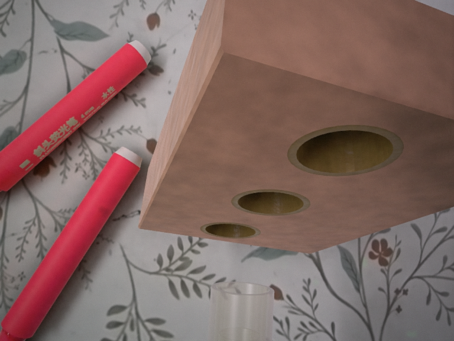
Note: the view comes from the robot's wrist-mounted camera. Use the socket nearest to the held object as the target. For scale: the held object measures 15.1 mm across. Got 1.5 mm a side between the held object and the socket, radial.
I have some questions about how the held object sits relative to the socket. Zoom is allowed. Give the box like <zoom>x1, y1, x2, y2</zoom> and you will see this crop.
<zoom>110, 111, 340, 341</zoom>
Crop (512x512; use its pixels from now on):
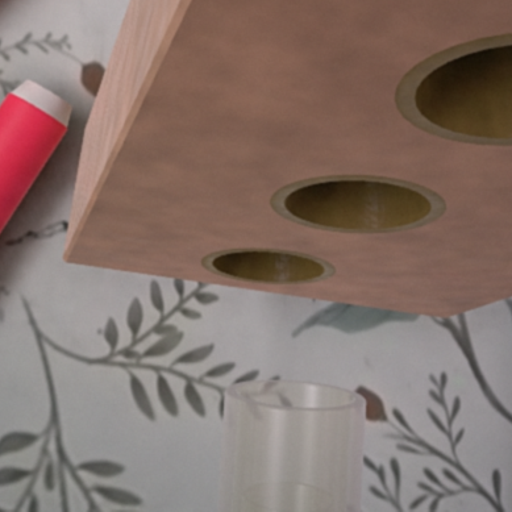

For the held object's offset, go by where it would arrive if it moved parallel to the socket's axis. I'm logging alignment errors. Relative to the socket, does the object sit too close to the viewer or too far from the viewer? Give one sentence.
It sits too close to the viewer.

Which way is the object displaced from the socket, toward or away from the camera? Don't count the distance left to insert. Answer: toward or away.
toward

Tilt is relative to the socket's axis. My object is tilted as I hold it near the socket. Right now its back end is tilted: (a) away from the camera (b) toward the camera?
a

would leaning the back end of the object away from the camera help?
no

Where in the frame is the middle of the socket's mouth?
(357,206)

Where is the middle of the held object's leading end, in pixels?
(295,393)

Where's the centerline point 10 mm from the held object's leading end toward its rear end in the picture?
(289,490)

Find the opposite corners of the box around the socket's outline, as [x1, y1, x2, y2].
[284, 180, 431, 229]

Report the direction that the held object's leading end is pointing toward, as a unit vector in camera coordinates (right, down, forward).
[0.06, -0.99, 0.11]

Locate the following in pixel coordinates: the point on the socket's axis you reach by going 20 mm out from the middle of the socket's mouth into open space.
(353,371)

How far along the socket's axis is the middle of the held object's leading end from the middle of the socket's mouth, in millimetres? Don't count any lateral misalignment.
23.6 mm

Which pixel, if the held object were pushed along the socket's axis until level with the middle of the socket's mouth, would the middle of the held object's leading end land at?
(305,188)

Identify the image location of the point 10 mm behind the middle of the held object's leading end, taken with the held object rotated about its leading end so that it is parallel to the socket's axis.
(290,495)
